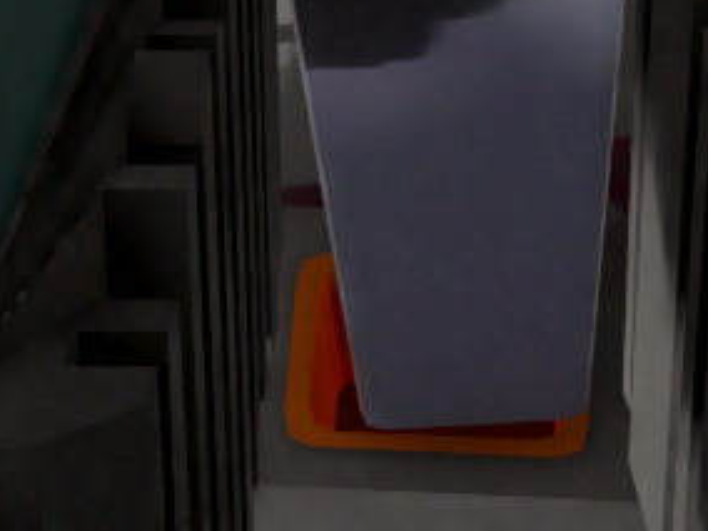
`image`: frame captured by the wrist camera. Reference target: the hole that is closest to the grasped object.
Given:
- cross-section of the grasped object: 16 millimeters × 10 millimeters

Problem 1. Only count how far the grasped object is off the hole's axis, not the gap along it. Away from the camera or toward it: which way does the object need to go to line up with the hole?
away
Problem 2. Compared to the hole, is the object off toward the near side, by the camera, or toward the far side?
Toward the near side, 1.9 mm.
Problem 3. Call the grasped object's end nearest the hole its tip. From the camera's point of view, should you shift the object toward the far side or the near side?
The far side
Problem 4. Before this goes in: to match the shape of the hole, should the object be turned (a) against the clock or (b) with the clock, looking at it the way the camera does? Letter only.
b
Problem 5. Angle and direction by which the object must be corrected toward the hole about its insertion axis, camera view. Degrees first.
5° clockwise
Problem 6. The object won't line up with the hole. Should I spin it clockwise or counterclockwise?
Spin it 5° clockwise.
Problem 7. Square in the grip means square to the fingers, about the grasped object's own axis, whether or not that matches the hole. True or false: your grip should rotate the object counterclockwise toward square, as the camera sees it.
False
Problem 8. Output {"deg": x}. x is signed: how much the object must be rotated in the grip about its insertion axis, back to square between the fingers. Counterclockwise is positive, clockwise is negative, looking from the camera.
{"deg": -3}
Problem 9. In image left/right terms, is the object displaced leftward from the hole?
No
